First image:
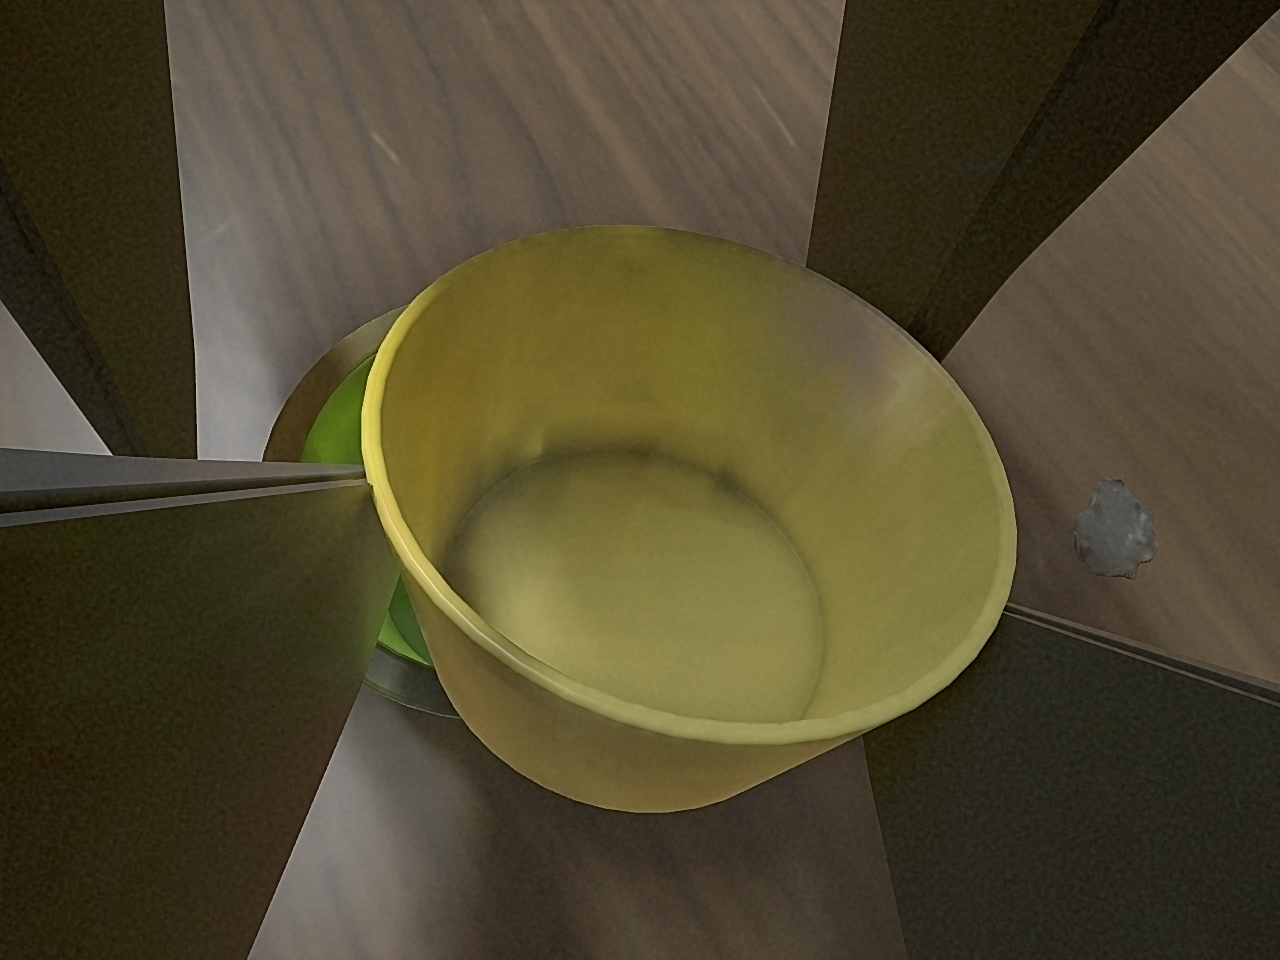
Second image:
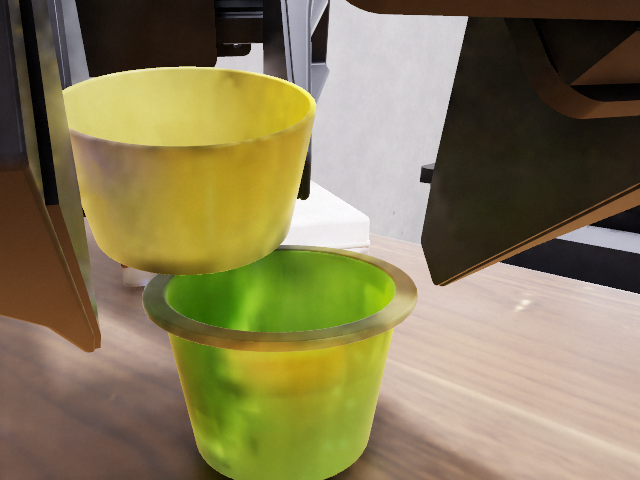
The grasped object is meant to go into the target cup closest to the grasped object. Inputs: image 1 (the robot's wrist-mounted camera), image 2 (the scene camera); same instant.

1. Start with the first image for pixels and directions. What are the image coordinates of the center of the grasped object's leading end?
(635, 604)
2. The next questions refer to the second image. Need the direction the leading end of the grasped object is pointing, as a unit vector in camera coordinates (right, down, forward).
[-0.05, 0.86, 0.51]
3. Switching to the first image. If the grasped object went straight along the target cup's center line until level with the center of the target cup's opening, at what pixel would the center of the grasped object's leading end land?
(622, 629)
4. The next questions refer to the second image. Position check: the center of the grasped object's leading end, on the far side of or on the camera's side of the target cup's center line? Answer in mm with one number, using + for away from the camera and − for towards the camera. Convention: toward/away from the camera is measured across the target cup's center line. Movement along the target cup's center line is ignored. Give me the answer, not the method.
14
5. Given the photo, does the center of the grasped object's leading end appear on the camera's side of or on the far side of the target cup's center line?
far side
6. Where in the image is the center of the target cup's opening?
(281, 282)
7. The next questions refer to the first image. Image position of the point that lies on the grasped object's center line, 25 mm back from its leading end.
(696, 447)
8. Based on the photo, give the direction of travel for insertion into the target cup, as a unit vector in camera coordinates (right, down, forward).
[-0.16, 0.42, 0.89]
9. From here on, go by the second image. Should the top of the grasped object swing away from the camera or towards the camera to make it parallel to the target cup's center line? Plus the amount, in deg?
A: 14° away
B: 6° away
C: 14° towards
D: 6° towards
A
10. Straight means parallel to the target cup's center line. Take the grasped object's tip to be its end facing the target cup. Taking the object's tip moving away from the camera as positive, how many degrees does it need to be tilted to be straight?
-14°
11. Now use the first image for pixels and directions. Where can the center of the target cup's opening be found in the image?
(505, 479)
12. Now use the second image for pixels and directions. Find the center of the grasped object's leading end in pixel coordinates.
(195, 223)
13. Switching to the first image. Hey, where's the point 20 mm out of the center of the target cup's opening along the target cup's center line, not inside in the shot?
(508, 395)
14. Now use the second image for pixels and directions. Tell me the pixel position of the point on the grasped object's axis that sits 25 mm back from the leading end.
(187, 114)
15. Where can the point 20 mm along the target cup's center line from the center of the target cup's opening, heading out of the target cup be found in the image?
(280, 188)
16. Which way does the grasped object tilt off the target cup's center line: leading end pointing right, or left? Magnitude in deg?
0°
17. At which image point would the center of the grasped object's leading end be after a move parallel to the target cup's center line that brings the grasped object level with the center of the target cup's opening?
(197, 264)
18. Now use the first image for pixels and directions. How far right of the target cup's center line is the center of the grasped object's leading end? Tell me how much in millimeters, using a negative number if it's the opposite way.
17
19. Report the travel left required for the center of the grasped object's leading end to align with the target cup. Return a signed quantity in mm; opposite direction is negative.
17
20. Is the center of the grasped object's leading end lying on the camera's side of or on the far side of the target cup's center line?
camera's side
